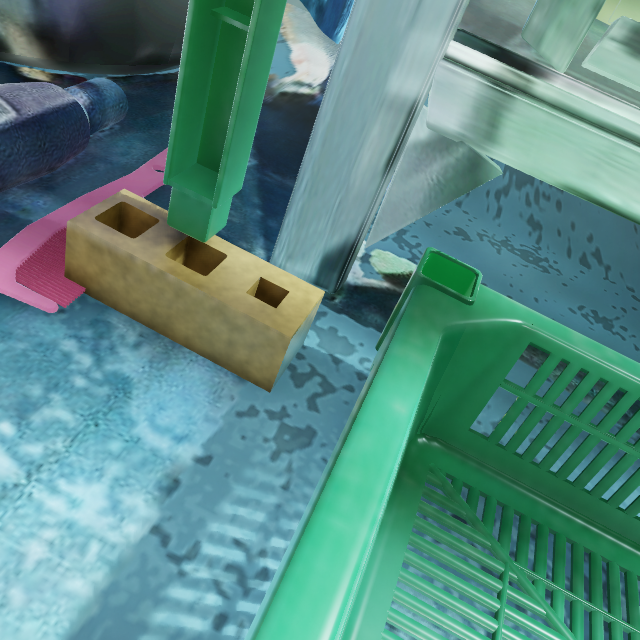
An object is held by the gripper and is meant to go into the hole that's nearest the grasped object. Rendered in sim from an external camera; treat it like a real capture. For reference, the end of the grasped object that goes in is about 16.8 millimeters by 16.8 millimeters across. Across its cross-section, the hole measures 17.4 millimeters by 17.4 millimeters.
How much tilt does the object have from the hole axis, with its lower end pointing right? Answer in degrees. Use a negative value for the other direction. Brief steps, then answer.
Lower end at (196, 226)
50 mm back along its center line: (221, 97)
If it were straight, that would be at (224, 98)
The difference has a component of 2.6 px left
At about 3.22 px/mm, that's 2.6 / 3.22 = 0.8 mm
Its upper end leans asin(0.8 / 50) = 1° that way, so its lower end points right
So: 1
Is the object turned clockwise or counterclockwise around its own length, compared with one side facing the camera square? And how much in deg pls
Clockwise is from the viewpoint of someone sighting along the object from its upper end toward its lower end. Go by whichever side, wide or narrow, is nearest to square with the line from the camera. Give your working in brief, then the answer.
Across its lower end, its midline runs from (177, 216) to (216, 235)
Square to the camera, that would run from (173, 220) to (218, 231)
So it's rolled about 25° clockwise
So: Clockwise, 25°
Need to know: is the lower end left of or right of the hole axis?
Left
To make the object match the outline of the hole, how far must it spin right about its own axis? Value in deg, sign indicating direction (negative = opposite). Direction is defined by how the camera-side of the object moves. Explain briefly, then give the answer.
Across its lower end, its midline runs from (177, 216) to (216, 235)
Matched to the hole, that would run from (177, 216) to (216, 235)
So it's rolled about 0°
So: 0
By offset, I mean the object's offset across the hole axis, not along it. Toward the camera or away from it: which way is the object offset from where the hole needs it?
Away
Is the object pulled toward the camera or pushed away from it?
pushed
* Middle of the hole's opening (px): (197, 255)
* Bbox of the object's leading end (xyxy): [164, 207, 226, 245]
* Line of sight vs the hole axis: 54°
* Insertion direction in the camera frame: [-0.31, 0.72, 0.62]
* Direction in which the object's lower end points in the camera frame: [-0.29, 0.72, 0.63]
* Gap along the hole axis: 5.8 mm
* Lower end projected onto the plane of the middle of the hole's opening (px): (193, 238)
